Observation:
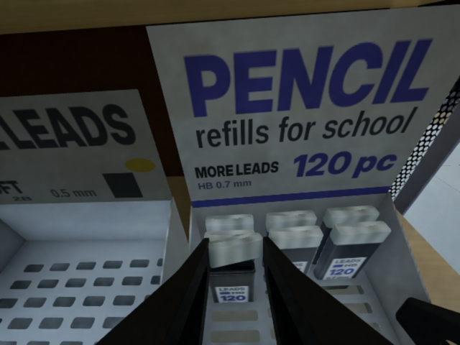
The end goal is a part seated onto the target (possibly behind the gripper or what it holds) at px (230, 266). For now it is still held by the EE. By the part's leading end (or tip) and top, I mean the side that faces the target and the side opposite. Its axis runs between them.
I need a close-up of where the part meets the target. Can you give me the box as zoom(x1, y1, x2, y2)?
zoom(180, 220, 280, 320)
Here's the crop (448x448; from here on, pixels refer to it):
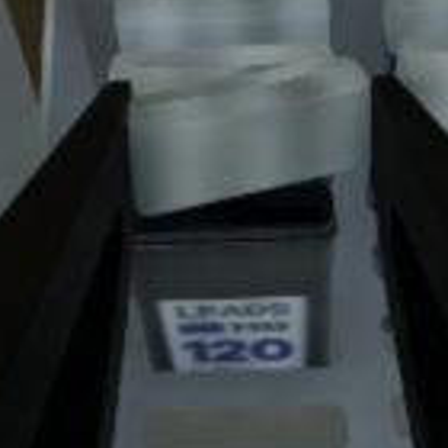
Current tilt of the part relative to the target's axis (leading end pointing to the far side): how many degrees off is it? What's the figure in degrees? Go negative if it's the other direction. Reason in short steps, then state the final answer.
If it were straight, the part would be seen about 28° from end-on
It's seen about 52° from end-on
Its top leans 52 - 28 = 24° to the far side, so its leading end points to the near side
Answer: -24
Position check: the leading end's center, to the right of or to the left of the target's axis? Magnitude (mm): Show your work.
Leading end at [253, 171], target at [224, 206]
Gap along the axis ≈ 12.2 mm
Pushed straight on, it lands at [255, 216]
Its miss has a component of 30.1 px right
Scale that way ≈ 7.04 px/mm
Offset = 30.1 / 7.04 = 4.3 mm
Answer: right, 4.3 mm
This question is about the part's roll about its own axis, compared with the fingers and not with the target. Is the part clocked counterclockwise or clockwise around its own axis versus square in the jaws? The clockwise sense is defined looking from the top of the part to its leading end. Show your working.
Across its leading end, its midline runs from [132, 198] to [364, 146]
Square in the fingers, that would run from [132, 174] to [374, 167]
So it's rolled about 16° counterclockwise
Answer: counterclockwise
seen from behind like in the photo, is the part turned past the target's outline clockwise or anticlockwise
anticlockwise
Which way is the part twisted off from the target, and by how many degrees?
Counterclockwise, 16°
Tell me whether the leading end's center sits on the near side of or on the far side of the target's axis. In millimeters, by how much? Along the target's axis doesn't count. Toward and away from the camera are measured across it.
near side, 1.8 mm
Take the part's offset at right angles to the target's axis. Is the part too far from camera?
No
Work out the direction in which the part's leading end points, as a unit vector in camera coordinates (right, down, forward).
[0.04, 0.97, 0.22]
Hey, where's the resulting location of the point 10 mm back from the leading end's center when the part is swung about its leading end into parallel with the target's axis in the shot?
[250, 128]
